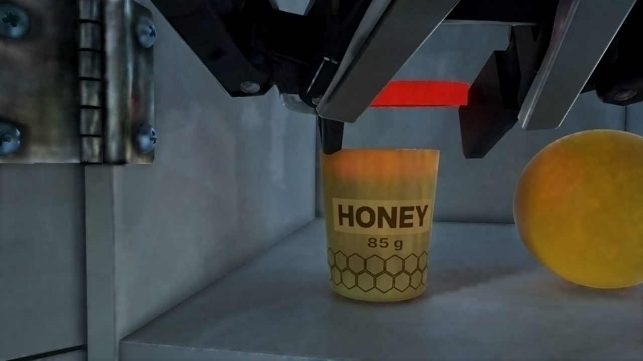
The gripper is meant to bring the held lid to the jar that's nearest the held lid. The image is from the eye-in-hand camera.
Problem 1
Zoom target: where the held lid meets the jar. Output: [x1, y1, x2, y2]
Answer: [260, 0, 550, 290]
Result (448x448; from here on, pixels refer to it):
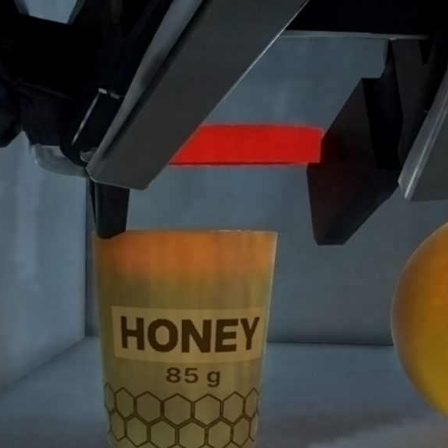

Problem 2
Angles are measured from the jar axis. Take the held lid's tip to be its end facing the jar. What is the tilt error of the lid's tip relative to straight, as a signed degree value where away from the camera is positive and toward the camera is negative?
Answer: +5°

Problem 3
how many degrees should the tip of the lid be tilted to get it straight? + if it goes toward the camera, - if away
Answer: +5°

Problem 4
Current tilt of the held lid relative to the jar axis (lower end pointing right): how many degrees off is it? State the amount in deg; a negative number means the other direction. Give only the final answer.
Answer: 0

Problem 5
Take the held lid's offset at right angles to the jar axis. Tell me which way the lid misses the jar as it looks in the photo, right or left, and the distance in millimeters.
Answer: Right, 7.4 millimeters

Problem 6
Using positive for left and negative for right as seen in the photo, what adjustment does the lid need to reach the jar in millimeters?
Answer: +7.4 mm
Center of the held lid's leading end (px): (214, 164)
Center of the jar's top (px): (183, 231)
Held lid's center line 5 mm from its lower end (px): (215, 143)
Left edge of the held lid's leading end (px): (112, 164)
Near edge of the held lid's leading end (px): (217, 161)
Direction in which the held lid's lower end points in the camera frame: [0.00, 0.99, 0.14]
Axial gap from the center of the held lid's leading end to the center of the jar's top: 16.6 mm
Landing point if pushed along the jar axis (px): (213, 232)
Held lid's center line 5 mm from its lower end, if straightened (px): (215, 143)
